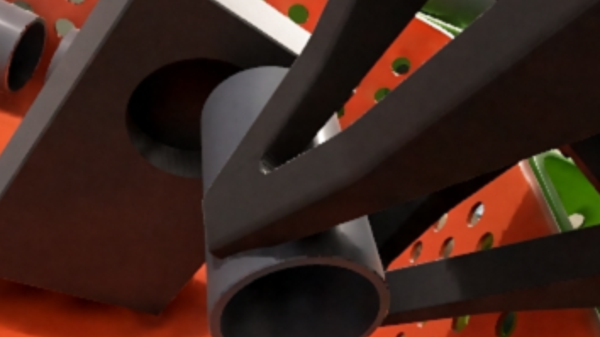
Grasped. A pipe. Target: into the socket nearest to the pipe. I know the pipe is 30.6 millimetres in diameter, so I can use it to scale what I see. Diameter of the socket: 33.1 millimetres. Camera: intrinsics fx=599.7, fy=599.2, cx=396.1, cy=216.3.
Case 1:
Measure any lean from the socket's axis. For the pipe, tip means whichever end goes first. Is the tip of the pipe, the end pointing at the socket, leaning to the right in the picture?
Yes
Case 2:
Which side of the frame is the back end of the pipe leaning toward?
Left
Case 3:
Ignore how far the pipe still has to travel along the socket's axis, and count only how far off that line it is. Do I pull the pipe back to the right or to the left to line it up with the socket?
left
